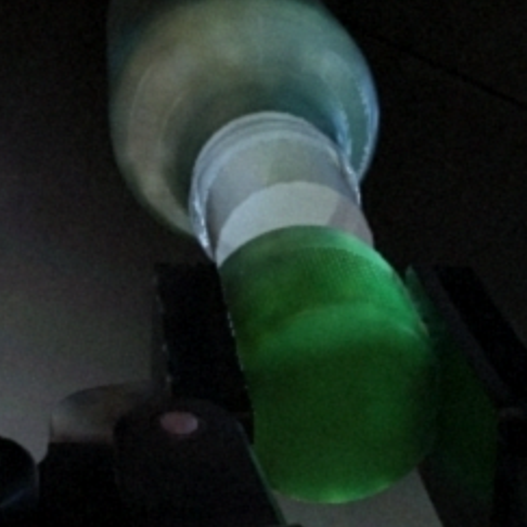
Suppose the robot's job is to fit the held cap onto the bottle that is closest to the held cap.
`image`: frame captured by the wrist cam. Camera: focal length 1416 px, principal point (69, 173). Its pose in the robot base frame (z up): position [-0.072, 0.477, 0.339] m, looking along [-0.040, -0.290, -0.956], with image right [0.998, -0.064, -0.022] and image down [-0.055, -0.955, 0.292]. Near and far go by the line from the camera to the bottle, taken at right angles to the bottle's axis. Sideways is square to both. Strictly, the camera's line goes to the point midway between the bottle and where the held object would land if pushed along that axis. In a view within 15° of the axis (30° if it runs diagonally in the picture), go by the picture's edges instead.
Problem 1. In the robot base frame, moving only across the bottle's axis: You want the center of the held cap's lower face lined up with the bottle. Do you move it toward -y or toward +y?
+y

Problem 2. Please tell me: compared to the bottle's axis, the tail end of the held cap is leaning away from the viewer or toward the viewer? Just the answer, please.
Away

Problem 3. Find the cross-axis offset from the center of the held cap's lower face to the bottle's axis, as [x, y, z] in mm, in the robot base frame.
[1.1, 2.9, 0.0]

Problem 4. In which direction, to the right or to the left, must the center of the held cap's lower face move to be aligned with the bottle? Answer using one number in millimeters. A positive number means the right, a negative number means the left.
1.9

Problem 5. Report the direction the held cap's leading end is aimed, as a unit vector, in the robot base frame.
[-0.03, 0.04, -1.00]

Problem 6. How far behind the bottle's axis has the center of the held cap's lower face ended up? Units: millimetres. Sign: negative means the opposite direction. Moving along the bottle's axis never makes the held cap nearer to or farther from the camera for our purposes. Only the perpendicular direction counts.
2.4

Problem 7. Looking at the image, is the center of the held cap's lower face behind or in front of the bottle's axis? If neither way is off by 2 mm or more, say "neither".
Behind

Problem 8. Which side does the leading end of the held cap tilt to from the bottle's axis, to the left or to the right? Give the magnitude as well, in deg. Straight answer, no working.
1° left

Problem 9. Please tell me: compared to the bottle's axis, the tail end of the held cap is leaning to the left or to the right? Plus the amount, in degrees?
1° right

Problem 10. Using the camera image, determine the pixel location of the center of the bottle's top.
(294, 256)

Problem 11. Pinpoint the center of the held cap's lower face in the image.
(300, 318)

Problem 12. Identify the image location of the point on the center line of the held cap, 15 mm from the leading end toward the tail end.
(321, 375)

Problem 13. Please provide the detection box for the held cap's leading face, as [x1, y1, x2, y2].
[199, 224, 402, 408]

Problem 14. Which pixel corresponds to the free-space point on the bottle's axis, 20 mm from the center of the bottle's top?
(316, 315)

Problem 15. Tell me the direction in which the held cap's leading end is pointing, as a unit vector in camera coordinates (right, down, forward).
[-0.01, -0.33, 0.94]

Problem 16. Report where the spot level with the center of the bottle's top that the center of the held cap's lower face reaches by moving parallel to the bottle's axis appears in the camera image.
(286, 277)
